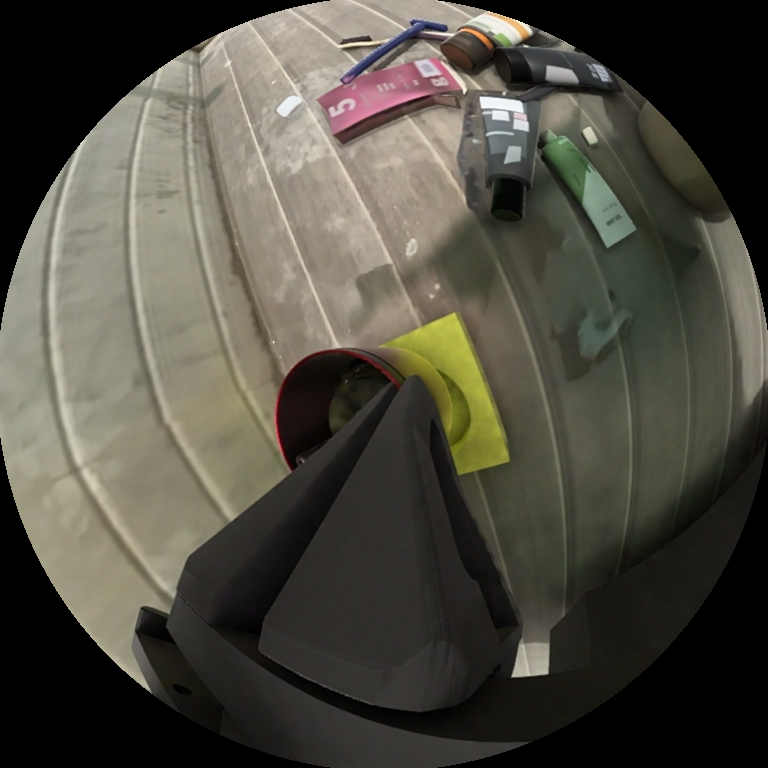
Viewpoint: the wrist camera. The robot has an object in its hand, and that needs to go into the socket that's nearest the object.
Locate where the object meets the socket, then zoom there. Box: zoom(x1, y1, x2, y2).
zoom(280, 290, 530, 540)
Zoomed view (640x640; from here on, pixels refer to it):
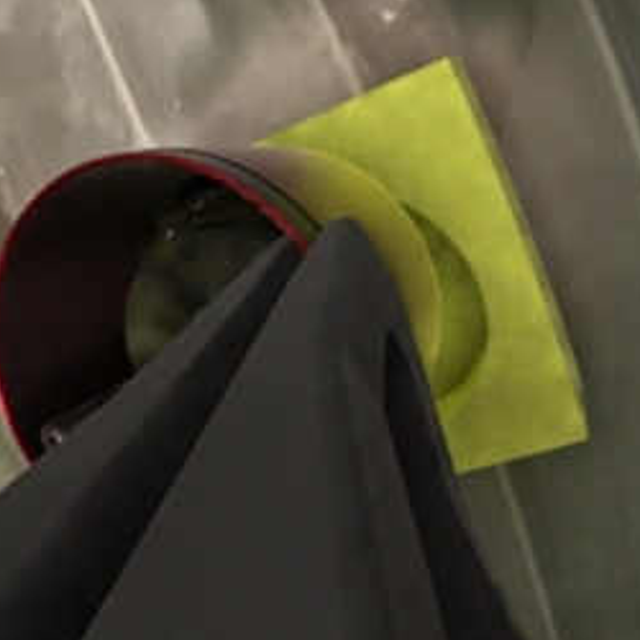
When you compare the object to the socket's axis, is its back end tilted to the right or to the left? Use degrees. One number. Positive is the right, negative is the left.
-4
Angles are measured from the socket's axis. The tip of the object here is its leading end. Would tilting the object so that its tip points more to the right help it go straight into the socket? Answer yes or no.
no
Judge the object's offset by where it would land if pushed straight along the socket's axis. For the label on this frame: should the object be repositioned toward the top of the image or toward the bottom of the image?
Bottom
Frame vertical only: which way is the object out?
Toward the top
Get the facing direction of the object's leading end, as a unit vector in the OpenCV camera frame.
[0.41, -0.13, 0.90]
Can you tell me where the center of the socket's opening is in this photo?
[343, 328]
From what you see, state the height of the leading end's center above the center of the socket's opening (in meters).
0.0206
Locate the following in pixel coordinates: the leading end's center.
[283, 307]
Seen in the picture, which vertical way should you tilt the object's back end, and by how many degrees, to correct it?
Down, 8°
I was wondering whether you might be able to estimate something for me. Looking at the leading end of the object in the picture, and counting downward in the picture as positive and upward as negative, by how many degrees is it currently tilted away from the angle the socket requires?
+8°
